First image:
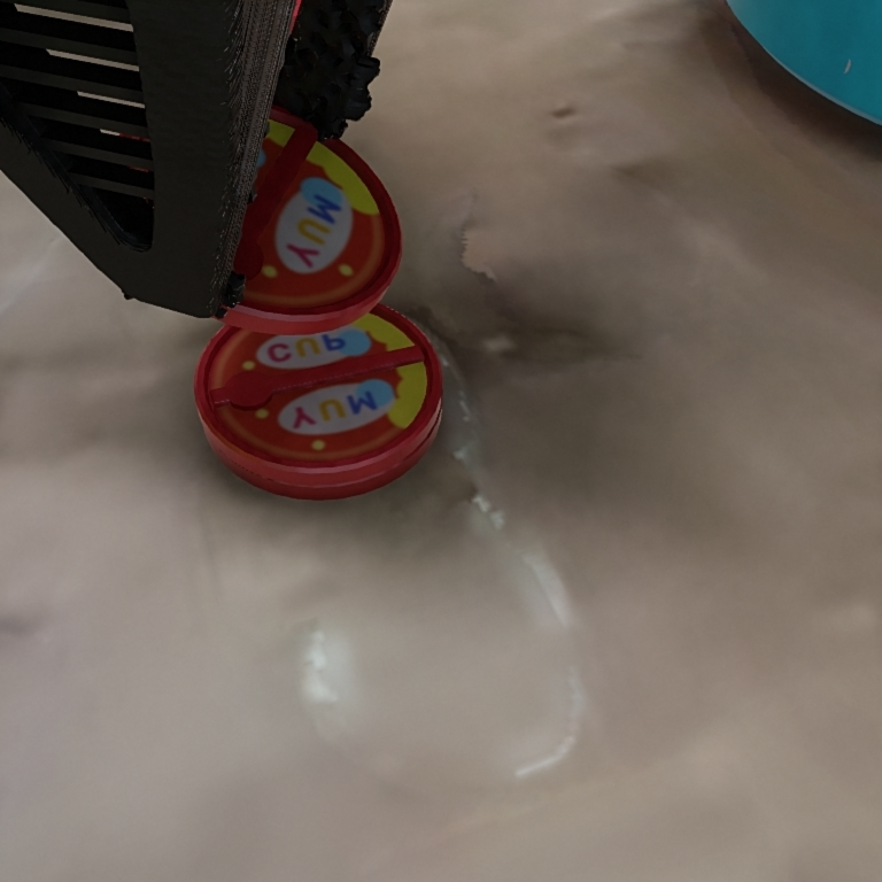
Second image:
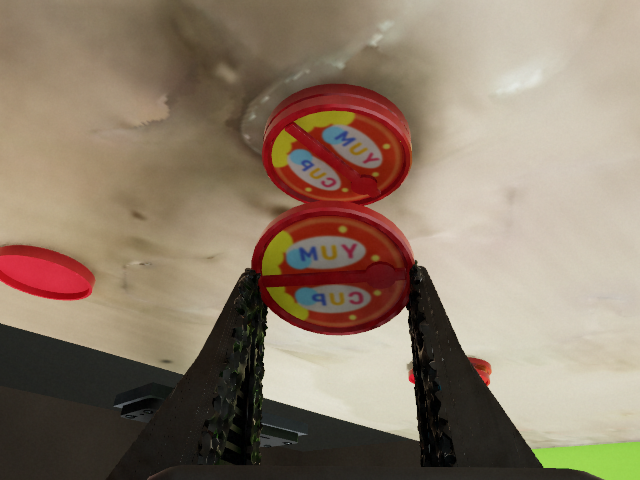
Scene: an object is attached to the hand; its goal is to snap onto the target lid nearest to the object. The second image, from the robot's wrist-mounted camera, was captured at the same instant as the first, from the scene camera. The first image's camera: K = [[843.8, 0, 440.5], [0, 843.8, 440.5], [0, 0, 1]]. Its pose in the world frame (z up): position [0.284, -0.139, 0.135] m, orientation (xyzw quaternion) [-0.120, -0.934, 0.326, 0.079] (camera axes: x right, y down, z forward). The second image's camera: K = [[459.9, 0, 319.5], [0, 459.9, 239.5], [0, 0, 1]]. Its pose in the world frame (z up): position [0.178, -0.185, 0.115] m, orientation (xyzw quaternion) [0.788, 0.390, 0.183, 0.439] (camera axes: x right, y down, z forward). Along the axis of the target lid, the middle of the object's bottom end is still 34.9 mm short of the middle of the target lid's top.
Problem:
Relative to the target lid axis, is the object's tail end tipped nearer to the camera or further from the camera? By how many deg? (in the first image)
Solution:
nearer, 10°
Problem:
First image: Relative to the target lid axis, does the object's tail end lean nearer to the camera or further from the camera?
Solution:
nearer
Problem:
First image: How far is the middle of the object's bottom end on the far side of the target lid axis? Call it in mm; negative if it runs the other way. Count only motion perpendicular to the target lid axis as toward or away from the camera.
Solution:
4.7
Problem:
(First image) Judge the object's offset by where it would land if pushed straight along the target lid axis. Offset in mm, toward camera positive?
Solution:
-4.7 mm
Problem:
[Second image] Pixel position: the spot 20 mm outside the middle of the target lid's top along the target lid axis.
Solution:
[334, 213]
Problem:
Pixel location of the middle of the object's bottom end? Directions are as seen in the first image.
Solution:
[260, 216]
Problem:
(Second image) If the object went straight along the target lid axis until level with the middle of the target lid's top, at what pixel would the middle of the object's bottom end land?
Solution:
[337, 183]
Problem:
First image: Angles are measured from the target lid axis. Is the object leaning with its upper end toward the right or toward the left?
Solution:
Its upper end is leaning toward the right.
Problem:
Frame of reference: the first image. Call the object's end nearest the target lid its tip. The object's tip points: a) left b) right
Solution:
a
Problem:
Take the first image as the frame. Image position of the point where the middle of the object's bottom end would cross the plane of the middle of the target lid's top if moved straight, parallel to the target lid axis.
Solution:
[277, 358]
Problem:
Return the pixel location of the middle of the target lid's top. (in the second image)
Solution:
[336, 164]
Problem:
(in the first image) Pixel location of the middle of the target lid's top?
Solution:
[319, 372]
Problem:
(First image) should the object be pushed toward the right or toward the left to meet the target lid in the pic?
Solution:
toward the right
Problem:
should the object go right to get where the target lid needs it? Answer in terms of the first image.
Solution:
yes
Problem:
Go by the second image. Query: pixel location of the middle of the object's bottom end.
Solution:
[333, 270]
